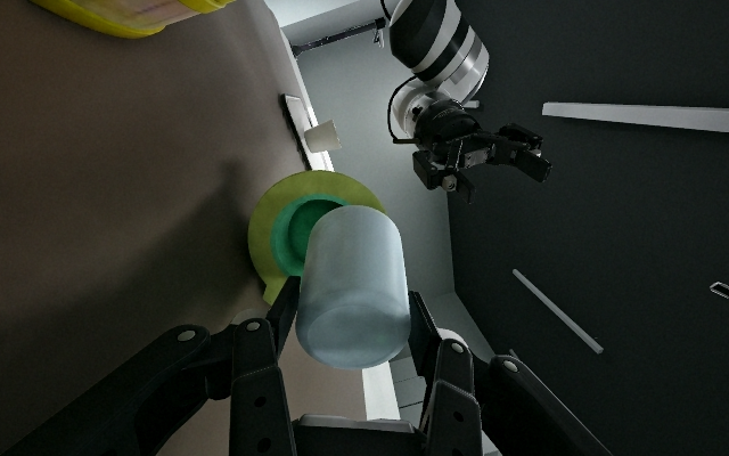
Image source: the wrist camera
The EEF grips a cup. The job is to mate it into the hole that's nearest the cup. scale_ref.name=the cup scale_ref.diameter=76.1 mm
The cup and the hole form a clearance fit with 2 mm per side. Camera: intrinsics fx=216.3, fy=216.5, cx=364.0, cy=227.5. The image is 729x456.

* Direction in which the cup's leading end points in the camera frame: [-0.03, -0.44, 0.90]
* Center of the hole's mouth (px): (321, 244)
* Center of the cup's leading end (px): (355, 248)

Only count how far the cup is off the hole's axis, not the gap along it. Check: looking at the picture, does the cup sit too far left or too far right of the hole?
Too far right

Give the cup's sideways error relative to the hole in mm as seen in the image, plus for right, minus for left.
+29 mm
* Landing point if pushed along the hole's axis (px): (355, 243)
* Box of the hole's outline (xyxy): [275, 199, 365, 286]

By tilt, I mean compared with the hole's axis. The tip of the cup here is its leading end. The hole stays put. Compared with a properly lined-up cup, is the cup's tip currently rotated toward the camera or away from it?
The tip is rotated 14° toward the camera.

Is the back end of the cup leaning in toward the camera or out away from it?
away
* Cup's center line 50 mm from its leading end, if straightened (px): (354, 273)
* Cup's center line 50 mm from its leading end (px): (354, 291)

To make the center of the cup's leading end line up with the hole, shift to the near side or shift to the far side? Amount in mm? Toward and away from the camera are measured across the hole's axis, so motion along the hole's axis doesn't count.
Far side, 10 mm

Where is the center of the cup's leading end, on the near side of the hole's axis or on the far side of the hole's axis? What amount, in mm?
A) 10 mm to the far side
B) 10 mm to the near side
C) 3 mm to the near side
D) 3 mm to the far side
B
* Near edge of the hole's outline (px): (334, 201)
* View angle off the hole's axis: 19 deg

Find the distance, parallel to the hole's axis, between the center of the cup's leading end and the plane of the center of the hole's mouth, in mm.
Unclear from this far: about 3 to 24 mm. A closer look would help.
